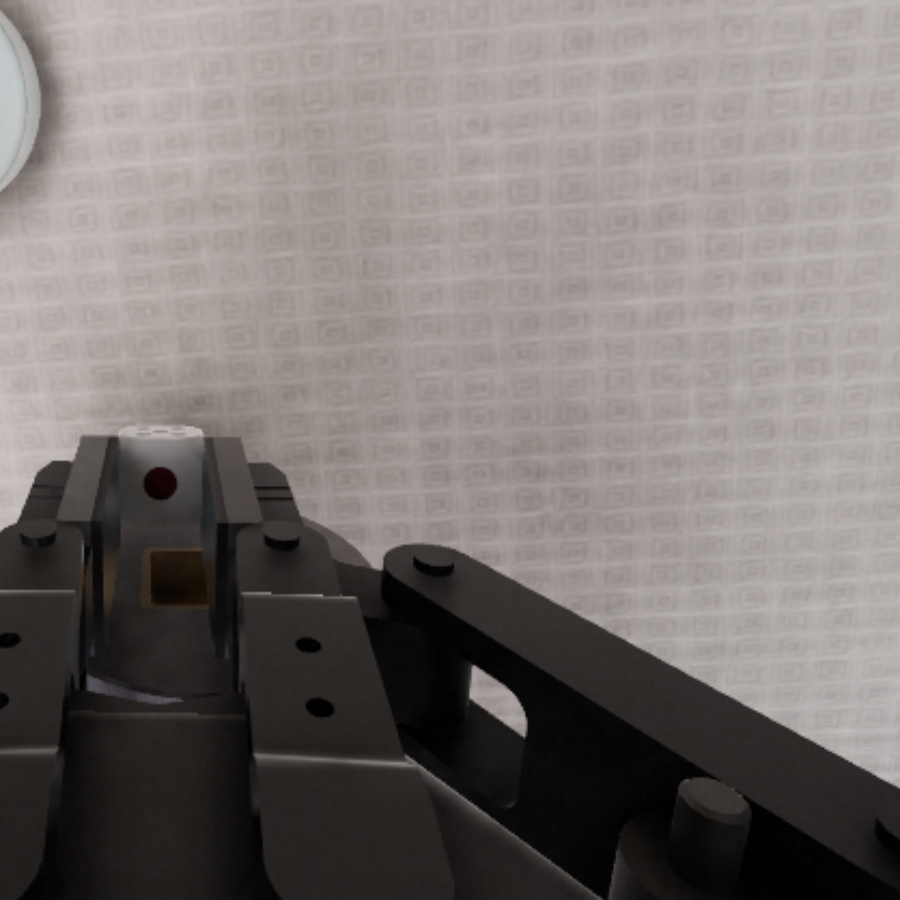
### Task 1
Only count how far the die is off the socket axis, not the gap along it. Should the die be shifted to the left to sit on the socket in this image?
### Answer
No
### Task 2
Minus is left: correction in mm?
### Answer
7.2 mm
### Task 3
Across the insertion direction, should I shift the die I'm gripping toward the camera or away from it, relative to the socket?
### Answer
I should shift it toward the camera.
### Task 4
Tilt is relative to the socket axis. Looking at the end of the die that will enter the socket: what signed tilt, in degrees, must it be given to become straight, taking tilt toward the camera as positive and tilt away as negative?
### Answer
-12°
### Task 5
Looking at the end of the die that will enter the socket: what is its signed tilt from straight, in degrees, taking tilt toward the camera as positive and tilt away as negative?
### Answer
12°
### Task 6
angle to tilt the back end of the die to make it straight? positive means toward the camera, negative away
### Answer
+12°
